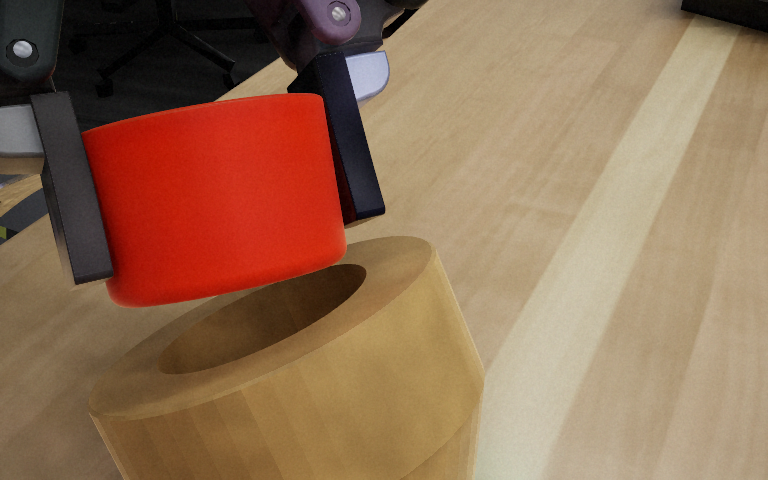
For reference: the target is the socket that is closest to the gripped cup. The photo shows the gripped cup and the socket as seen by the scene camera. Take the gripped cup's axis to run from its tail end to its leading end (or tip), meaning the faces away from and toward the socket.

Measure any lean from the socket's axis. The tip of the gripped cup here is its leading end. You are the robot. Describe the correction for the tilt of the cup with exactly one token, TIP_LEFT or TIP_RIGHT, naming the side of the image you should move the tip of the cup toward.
TIP_RIGHT
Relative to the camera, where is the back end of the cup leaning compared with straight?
Away from the camera
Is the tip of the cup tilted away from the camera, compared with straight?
No
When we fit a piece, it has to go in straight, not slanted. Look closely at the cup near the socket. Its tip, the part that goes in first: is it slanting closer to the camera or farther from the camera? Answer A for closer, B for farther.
A
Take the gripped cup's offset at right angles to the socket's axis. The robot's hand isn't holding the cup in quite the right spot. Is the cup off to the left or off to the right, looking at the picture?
It's off to the left.
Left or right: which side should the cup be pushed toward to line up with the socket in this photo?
right
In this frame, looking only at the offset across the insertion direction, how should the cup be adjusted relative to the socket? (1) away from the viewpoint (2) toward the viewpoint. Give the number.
1
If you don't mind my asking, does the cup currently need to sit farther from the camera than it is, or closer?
farther
